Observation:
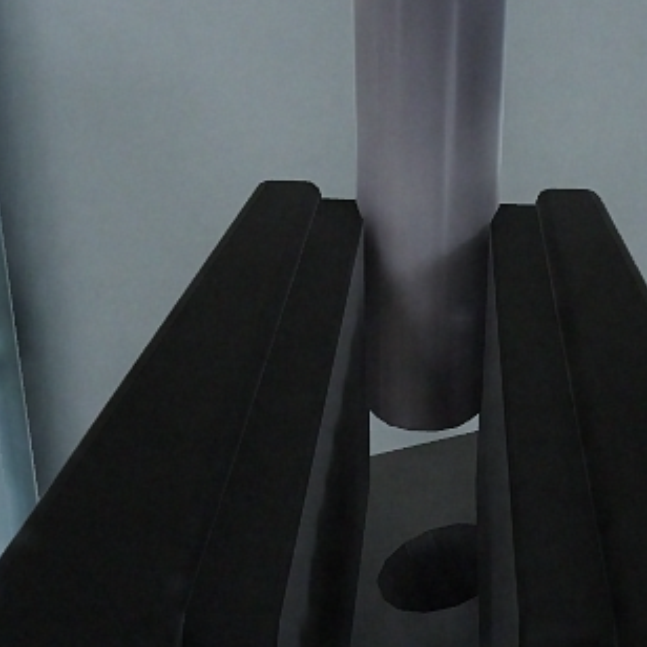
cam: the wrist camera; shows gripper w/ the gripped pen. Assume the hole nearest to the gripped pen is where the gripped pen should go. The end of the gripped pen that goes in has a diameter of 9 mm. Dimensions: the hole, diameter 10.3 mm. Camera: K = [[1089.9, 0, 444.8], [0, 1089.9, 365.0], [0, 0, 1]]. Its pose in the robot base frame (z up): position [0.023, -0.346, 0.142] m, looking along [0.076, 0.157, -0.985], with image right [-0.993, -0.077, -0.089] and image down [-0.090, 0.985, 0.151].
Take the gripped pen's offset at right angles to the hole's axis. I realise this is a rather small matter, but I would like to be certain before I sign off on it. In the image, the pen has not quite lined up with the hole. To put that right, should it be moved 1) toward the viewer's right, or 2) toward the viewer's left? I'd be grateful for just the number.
2
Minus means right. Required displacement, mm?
2.4 mm
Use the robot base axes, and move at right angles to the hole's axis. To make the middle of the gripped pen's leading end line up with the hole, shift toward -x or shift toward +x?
+x
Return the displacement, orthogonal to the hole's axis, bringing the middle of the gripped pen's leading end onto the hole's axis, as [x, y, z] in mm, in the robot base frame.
[2.3, 0.8, 0.0]
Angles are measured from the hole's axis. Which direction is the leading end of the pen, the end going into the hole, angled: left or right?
left
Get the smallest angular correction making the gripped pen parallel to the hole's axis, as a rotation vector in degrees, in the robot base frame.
[-3, 4, 16]
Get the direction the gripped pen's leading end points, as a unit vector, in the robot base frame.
[-0.03, 0.96, -0.27]
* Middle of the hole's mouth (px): [442, 565]
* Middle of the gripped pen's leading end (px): [424, 407]
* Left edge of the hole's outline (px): [376, 588]
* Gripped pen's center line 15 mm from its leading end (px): [427, 193]
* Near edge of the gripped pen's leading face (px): [435, 437]
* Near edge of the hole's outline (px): [455, 606]
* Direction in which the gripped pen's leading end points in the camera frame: [-0.02, 0.91, 0.42]
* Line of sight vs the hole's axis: 55°
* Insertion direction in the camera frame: [0.27, 0.86, 0.43]
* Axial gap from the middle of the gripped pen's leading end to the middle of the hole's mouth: 13.2 mm
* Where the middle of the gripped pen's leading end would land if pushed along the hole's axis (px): [474, 558]
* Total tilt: 17°
